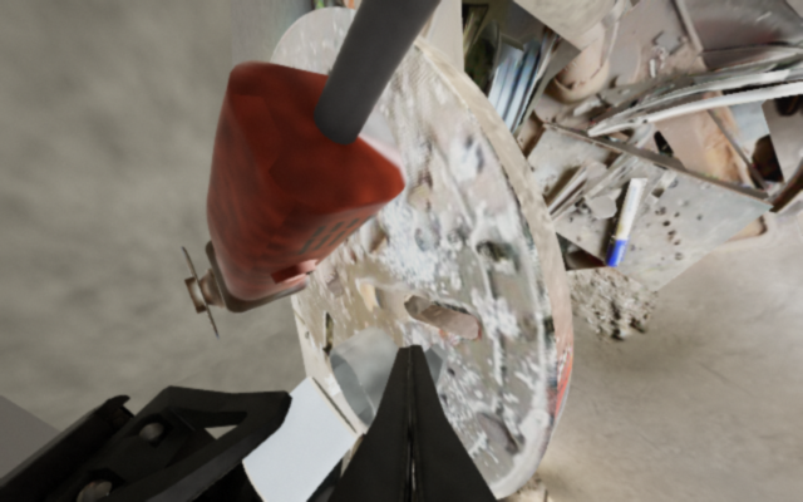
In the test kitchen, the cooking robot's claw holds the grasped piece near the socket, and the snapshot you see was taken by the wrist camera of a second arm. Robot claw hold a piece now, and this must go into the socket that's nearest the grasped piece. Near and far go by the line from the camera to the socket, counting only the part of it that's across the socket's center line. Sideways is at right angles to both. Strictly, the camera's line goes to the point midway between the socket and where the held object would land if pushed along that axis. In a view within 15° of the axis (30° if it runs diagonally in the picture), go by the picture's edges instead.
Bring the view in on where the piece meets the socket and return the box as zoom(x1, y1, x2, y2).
zoom(220, 282, 440, 502)
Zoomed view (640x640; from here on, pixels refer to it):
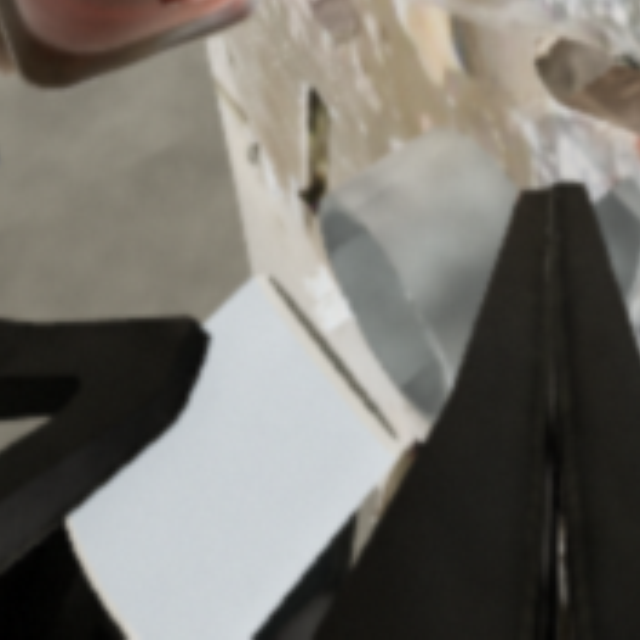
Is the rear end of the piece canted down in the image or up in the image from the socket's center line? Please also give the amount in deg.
down, 10°
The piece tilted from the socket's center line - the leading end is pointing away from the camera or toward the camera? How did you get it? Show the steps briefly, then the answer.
If it were straight, the piece would be seen about 81° from end-on
It's seen about 92° from end-on
Its rear end leans 92 - 81 = 11° away from the camera, so its leading end points toward the camera
=> toward
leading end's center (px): (332, 354)
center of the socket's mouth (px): (378, 309)
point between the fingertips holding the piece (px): (269, 456)
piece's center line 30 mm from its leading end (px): (153, 544)
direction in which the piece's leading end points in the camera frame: [0.67, -0.55, 0.50]
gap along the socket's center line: 8.1 mm
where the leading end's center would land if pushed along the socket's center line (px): (376, 319)
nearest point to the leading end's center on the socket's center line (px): (333, 344)
